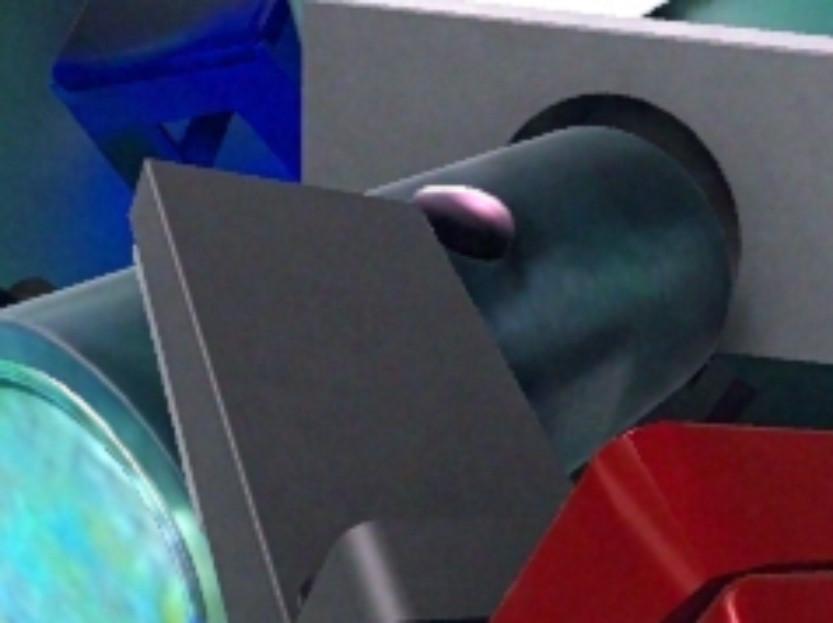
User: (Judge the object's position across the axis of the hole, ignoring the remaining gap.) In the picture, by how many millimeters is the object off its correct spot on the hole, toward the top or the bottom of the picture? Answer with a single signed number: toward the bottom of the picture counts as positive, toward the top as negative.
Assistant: +4.2 mm

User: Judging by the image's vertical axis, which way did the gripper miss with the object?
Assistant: Down

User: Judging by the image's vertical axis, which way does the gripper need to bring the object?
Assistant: Up

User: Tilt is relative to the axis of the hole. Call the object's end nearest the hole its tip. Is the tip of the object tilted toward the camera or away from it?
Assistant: toward

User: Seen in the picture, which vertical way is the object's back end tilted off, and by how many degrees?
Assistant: Down, 3°

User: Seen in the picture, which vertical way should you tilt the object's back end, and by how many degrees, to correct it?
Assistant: Up, 3°

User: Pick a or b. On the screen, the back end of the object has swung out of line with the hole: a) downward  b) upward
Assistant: a
